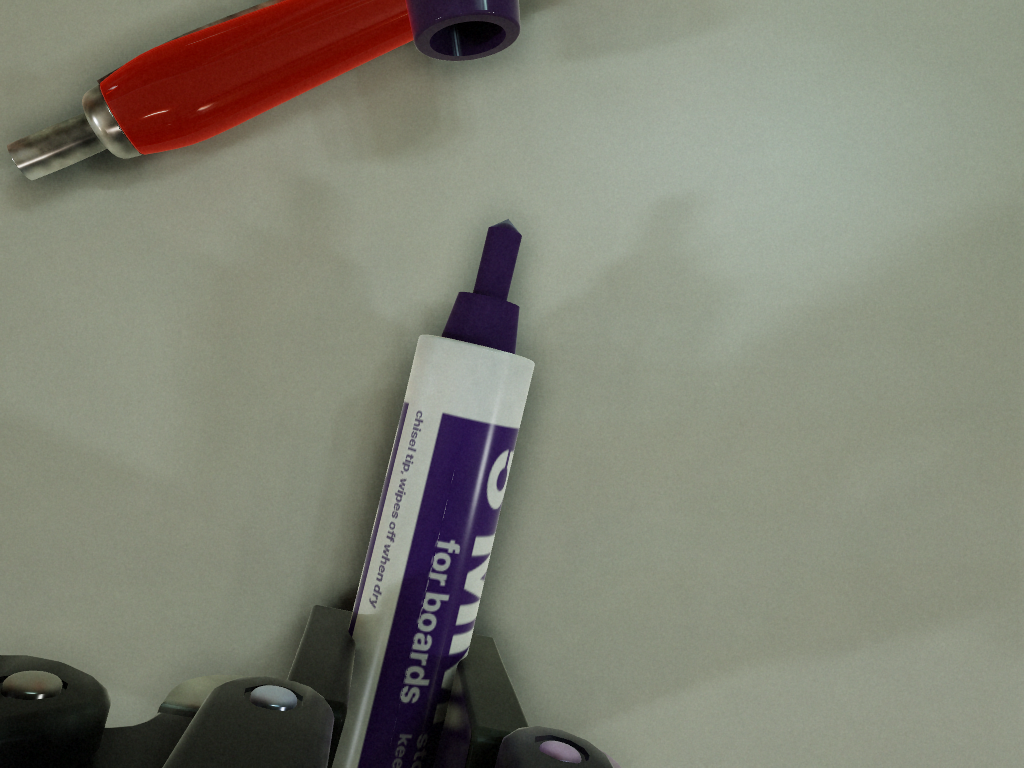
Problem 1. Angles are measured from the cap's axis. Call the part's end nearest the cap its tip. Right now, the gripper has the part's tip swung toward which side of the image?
Right
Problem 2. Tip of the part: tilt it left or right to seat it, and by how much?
Left by 21°
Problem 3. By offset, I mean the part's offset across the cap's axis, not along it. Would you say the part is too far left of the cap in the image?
No
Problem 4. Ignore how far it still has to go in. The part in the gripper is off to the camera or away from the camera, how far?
To the camera, 2.8 mm.
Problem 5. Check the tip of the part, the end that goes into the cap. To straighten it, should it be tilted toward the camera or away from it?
Toward the camera
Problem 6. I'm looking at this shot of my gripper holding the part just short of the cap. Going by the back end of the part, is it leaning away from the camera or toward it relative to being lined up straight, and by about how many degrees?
Toward the camera, 3°
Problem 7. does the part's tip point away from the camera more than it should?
yes
